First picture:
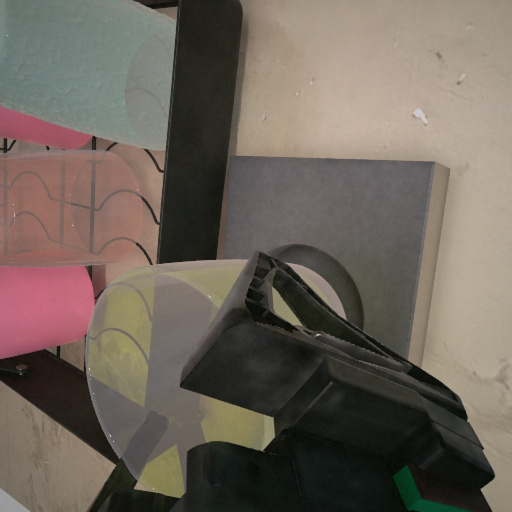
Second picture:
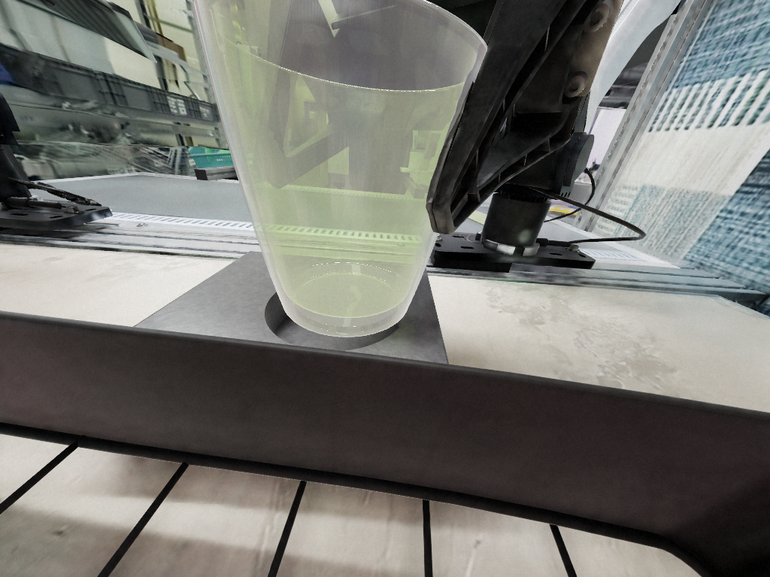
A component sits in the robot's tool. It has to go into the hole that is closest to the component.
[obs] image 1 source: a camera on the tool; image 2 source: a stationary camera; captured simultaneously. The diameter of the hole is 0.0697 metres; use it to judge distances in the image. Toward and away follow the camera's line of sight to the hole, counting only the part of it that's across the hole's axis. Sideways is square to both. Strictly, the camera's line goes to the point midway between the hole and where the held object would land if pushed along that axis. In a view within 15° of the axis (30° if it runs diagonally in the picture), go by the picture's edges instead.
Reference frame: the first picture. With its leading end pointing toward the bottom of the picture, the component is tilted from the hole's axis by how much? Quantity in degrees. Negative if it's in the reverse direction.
-1
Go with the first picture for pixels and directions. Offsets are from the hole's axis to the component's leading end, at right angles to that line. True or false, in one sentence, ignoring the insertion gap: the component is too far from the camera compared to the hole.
True, it is too far from the camera.
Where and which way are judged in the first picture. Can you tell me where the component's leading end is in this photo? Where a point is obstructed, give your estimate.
(291, 321)
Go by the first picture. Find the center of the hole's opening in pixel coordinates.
(297, 311)
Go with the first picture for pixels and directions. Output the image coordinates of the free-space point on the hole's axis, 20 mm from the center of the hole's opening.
(278, 320)
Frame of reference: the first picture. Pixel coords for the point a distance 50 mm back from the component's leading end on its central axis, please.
(235, 352)
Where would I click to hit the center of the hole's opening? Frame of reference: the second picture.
(338, 302)
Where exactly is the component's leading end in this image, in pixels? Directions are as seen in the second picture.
(347, 298)
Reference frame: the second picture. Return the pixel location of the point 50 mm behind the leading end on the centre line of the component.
(351, 194)
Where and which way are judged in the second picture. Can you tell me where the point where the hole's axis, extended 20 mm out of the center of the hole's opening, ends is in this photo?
(338, 267)
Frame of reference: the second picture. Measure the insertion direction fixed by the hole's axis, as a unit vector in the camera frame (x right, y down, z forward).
[-0.08, 0.87, 0.49]
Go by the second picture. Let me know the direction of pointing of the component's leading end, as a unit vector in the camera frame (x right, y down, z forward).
[-0.11, 0.87, 0.49]
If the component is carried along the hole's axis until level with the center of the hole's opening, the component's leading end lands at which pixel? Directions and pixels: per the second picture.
(347, 304)
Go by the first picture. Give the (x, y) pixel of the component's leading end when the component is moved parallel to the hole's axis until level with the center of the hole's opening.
(294, 319)
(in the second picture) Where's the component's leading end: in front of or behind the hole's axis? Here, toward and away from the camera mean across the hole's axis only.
in front
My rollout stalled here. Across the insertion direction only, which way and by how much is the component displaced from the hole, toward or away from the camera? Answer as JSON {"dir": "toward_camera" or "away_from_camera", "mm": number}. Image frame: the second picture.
{"dir": "toward_camera", "mm": 2.2}
